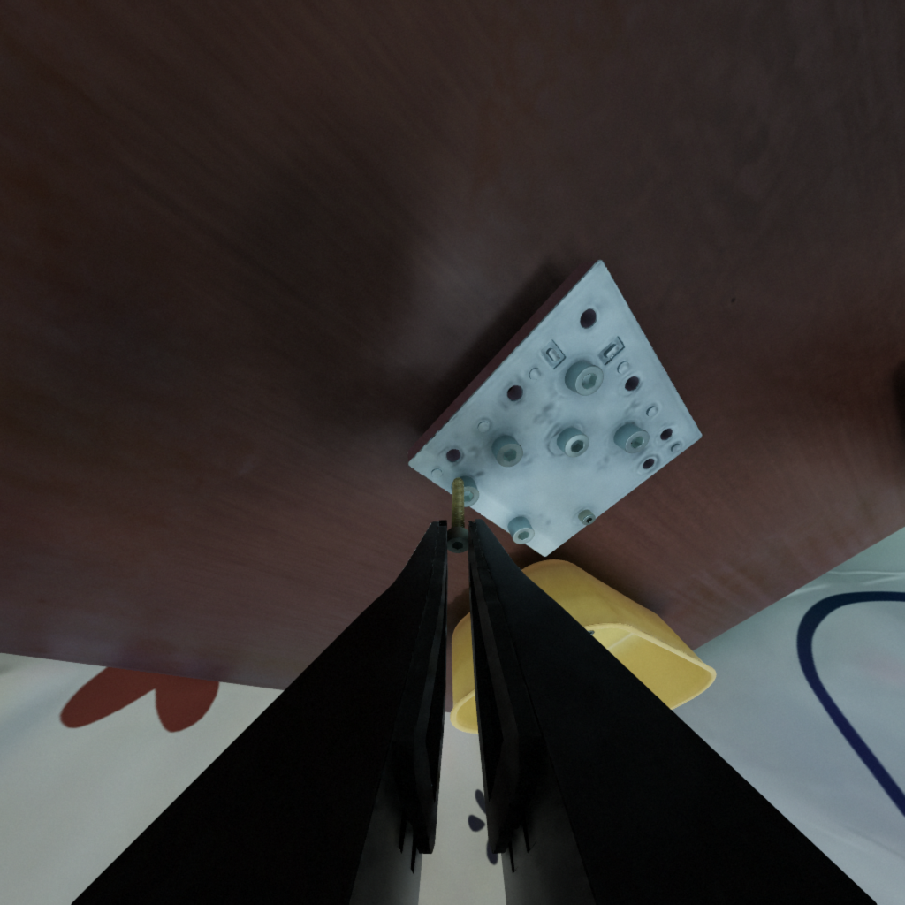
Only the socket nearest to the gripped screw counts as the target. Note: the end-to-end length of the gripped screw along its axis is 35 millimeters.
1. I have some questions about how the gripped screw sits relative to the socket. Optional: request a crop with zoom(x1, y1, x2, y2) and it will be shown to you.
zoom(400, 430, 510, 540)
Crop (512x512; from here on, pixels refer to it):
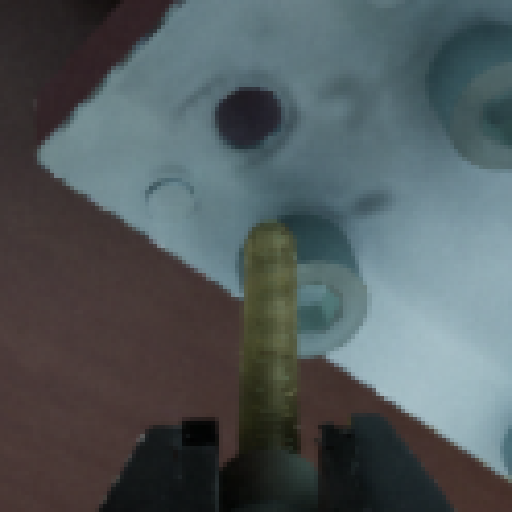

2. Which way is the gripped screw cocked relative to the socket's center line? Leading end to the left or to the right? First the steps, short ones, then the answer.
Leading end at (271, 234)
30 mm back along its center line: (269, 483)
If it were straight, that would be at (339, 461)
The difference has a component of 73.8 px to the left
At about 13.19 px/mm, that's 73.8 / 13.19 = 5.6 mm
Its tail end leans asin(5.6 / 30) = 11° that way, so its leading end points to the right
Answer: Right

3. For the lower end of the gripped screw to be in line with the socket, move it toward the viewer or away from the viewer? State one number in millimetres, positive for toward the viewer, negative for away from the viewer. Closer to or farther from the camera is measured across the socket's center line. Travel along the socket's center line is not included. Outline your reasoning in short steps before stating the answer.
Leading end at (271, 234), socket at (249, 117)
Gap along the axis ≈ 10.4 mm
Pushed straight in, it lands at (253, 176)
Its miss has a component of 57.8 px away from the viewer
Scale that way ≈ 8.35 px/mm
Offset = 57.8 / 8.35 = 6.9 mm
Answer: +6.9
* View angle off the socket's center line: 31 degrees
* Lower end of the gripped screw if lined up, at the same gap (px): (266, 173)
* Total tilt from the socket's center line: 11 degrees
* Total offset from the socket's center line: 7.0 mm
